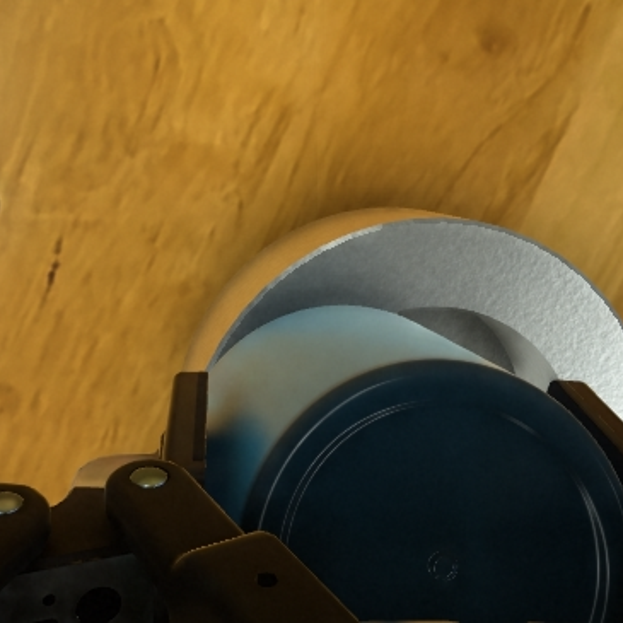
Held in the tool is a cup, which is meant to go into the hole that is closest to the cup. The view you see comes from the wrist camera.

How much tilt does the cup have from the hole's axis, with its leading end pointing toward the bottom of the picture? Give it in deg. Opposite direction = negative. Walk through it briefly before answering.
Leading end at (343, 474)
50 mm back along its center line: (390, 517)
If it were straight, that would be at (414, 582)
The difference has a component of 62.5 px toward the top of the picture
At about 5.53 px/mm, that's 62.5 / 5.53 = 11.3 mm
Its tail end leans asin(11.3 / 50) = 13° that way, so its leading end points toward the bottom of the picture
Answer: 13

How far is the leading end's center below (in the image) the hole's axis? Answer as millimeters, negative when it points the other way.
-4.3

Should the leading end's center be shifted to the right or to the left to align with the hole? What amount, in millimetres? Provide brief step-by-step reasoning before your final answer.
Leading end at (343, 474), hole at (428, 461)
Gap along the axis ≈ 15.8 mm
Pushed straight in, it lands at (328, 450)
Its miss has a component of 100.5 px to the left
Scale that way ≈ 3.87 px/mm
Offset = 100.5 / 3.87 = 26.0 mm
Answer: right, 26.0 mm

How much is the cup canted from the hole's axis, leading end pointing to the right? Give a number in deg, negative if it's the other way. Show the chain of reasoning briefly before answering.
Leading end at (343, 474)
50 mm back along its center line: (390, 517)
If it were straight, that would be at (414, 582)
The difference has a component of 22.8 px to the left
At about 5.62 px/mm, that's 22.8 / 5.62 = 4.1 mm
Its tail end leans asin(4.1 / 50) = 5° that way, so its leading end points to the right
Answer: 5
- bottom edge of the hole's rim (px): (424, 610)
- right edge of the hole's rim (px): (575, 453)
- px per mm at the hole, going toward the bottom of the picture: 3.8
